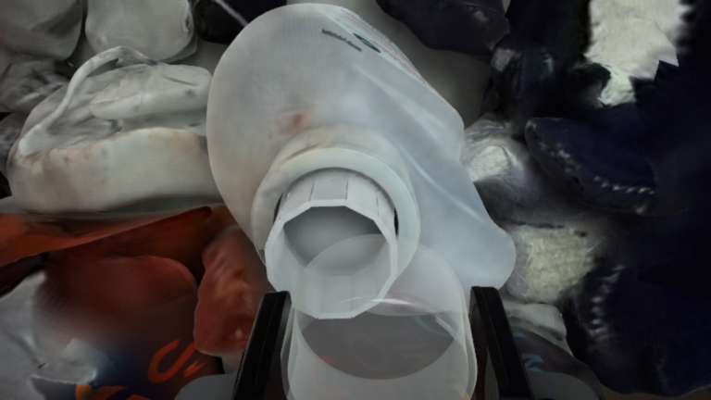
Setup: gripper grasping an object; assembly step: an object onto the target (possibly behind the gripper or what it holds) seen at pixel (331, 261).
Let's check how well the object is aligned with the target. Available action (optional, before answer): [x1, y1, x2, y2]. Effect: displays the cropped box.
[200, 0, 600, 400]
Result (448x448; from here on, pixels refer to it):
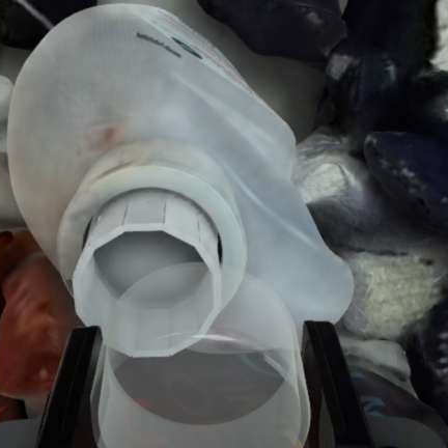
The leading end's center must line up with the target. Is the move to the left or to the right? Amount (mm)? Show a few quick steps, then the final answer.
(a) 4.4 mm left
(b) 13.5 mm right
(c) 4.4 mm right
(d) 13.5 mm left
Leading end at [199, 349], target at [147, 293]
Gap along the axis ≈ 19.4 mm
Pushed straight on, it lands at [197, 310]
Its miss has a component of 50.8 px to the right
Scale that way ≈ 3.77 px/mm
Offset = 50.8 / 3.77 = 13.5 mm
So: d
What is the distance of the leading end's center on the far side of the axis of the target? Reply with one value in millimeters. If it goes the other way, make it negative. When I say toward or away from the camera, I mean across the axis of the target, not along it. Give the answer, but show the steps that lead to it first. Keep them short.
Leading end at [199, 349], target at [147, 293]
Gap along the axis ≈ 19.4 mm
Pushed straight on, it lands at [197, 310]
Its miss has a component of 15.5 px further from the camera
Scale that way ≈ 3.38 px/mm
Offset = 15.5 / 3.38 = 4.6 mm
So: 4.6
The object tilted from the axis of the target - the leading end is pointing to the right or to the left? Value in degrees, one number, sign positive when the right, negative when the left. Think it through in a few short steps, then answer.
Leading end at [199, 349]
20 mm back along its center line: [200, 405]
If it were straight, that would be at [202, 402]
The difference has a component of 2.2 px to the left
At about 4.89 px/mm, that's 2.2 / 4.89 = 0.4 mm
Its back end leans asin(0.4 / 20) = 1° that way, so its leading end points to the right
So: 1
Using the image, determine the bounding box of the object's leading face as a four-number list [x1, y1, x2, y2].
[103, 262, 297, 427]
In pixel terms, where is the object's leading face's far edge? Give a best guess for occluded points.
[195, 427]
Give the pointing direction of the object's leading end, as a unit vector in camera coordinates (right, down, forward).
[0.04, -0.38, 0.93]
